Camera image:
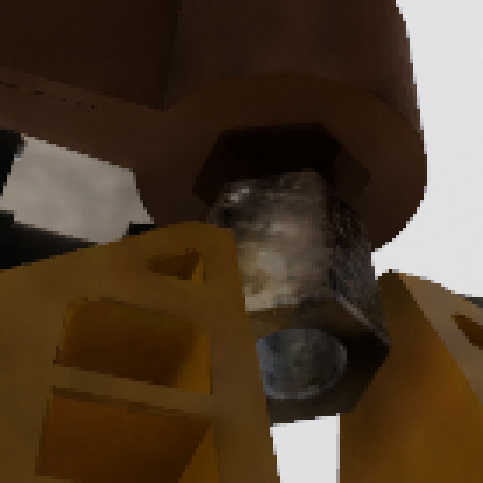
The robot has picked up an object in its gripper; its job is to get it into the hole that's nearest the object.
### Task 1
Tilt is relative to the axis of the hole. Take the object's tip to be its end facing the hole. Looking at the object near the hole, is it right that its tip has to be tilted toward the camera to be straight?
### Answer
Yes

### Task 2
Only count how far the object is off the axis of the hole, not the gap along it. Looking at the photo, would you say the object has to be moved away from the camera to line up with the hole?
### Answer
No

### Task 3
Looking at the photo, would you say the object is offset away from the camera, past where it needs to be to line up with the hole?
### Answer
Yes

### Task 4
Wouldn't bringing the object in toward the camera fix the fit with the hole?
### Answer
Yes

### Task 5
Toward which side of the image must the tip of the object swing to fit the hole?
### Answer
Right

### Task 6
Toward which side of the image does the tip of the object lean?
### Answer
Left
